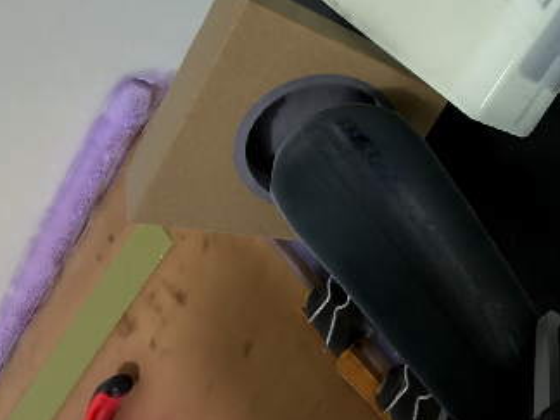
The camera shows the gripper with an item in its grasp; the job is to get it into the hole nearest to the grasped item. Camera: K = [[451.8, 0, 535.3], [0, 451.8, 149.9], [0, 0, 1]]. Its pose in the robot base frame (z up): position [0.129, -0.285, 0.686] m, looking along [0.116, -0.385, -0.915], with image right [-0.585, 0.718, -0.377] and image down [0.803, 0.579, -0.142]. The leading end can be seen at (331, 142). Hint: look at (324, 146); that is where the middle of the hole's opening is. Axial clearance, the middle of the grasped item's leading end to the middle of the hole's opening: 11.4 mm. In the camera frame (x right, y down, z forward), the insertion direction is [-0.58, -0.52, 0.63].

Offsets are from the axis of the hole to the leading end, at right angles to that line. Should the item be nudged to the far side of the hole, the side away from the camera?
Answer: Yes

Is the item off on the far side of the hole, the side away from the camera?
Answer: No

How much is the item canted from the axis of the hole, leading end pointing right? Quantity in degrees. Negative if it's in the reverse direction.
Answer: -5

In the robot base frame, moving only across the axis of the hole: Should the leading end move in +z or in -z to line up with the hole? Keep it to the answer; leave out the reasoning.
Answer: -z

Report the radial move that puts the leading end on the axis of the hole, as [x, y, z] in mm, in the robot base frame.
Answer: [6.8, 1.4, -4.8]

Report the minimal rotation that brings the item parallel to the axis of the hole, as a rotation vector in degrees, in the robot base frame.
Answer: [21, -2, 8]

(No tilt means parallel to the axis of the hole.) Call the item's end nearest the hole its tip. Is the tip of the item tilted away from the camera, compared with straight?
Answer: No

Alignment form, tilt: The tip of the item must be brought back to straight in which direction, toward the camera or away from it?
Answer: The tip must be brought back 22° away from the camera.

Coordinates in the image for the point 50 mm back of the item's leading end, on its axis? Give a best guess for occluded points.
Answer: (410, 248)

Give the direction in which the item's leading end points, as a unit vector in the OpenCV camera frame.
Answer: [-0.65, -0.70, 0.29]

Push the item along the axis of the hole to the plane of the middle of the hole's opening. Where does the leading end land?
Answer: (322, 127)

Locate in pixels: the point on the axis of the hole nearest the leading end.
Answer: (333, 161)

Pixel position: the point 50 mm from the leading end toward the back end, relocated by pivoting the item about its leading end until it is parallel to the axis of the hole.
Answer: (382, 229)
